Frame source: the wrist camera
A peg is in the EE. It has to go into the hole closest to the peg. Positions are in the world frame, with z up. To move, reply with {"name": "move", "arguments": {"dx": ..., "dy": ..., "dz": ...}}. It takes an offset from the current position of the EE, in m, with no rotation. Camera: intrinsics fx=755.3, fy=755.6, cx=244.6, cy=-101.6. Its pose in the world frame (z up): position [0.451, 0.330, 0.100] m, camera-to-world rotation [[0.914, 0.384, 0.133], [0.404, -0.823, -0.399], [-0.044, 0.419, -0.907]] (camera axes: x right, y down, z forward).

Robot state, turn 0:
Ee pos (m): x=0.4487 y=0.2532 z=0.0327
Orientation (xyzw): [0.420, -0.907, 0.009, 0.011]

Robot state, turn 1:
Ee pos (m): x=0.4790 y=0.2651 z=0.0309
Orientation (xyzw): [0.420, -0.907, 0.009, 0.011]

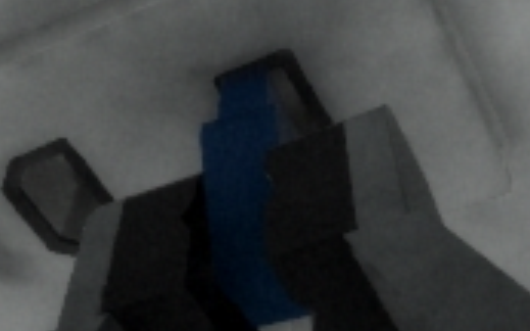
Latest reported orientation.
[0.420, -0.907, 0.009, 0.011]

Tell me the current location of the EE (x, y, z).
x=0.4790 y=0.2651 z=0.0309

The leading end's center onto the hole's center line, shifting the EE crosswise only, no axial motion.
{"name": "move", "arguments": {"dx": 0.0033, "dy": -0.0003, "dz": 0.0000}}

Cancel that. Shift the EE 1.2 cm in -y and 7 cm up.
{"name": "move", "arguments": {"dx": 0.0000, "dy": -0.0120, "dz": 0.0700}}
